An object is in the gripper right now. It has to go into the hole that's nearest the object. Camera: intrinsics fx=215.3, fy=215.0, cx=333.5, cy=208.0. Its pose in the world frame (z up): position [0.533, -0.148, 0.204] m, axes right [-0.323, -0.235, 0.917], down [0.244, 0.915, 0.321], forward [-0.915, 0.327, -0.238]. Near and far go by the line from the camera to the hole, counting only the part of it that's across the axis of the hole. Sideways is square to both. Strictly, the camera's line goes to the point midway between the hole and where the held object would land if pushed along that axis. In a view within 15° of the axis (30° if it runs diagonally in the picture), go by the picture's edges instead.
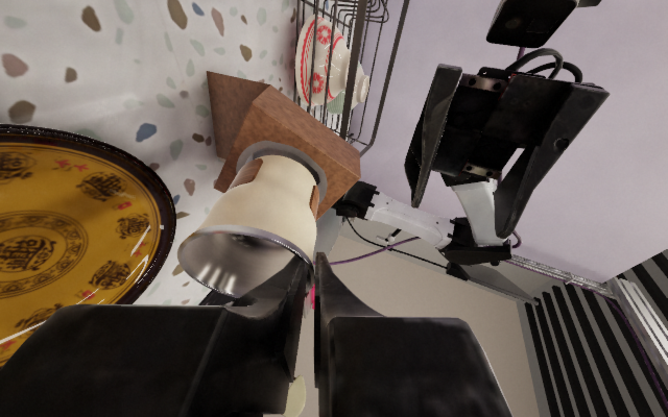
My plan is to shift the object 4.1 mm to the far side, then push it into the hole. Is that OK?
Yes. It's already straight, so go ahead.

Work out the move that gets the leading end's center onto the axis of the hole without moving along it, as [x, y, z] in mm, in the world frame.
[-1.0, 3.6, -1.7]

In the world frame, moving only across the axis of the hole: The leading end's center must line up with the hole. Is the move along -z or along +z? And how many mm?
1.7 mm -z

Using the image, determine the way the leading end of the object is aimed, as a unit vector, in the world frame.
[-0.85, -0.40, -0.35]

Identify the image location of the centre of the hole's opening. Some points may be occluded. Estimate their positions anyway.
[282, 182]

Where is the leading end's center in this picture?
[280, 187]

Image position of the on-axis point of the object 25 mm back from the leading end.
[273, 206]

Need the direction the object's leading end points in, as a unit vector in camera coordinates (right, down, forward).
[0.05, -0.68, 0.73]

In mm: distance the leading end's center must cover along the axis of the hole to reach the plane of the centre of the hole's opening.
11.7 mm

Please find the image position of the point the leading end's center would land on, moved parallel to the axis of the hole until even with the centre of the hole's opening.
[283, 179]

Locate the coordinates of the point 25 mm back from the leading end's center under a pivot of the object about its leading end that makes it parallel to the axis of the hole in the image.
[273, 206]
